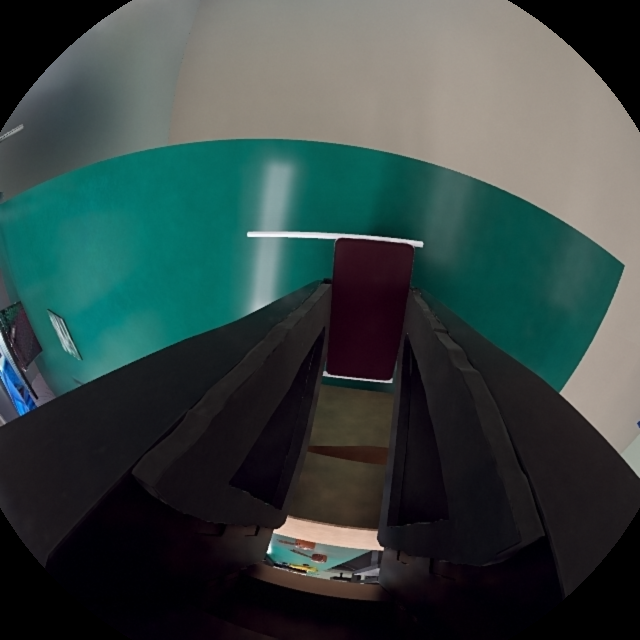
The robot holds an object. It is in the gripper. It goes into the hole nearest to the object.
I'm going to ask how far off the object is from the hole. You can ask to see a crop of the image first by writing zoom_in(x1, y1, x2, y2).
zoom_in(160, 150, 520, 510)
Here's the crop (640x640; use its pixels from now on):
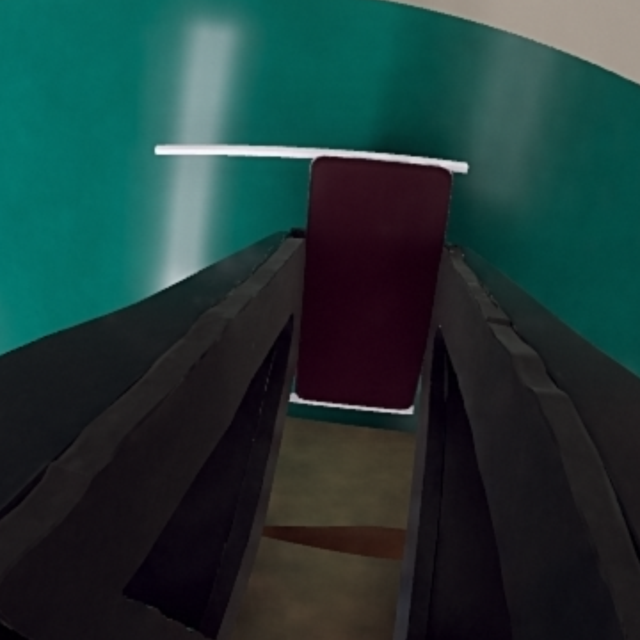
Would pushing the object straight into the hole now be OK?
Not yet. Tilt the object's rear end 12° nearer to the camera, pivoting on its leading end. Shift the object 18.1 mm to the right and 6.6 mm nearer to the camera. Then guide it straight in.
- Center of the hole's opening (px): (361,539)
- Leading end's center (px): (289,401)
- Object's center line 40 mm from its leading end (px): (306,173)
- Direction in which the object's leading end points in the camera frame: [-0.06, 0.96, 0.29]
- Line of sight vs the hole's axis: 32°
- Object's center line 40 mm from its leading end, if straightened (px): (296,179)
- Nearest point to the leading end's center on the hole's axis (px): (388,439)
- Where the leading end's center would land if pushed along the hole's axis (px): (284,505)
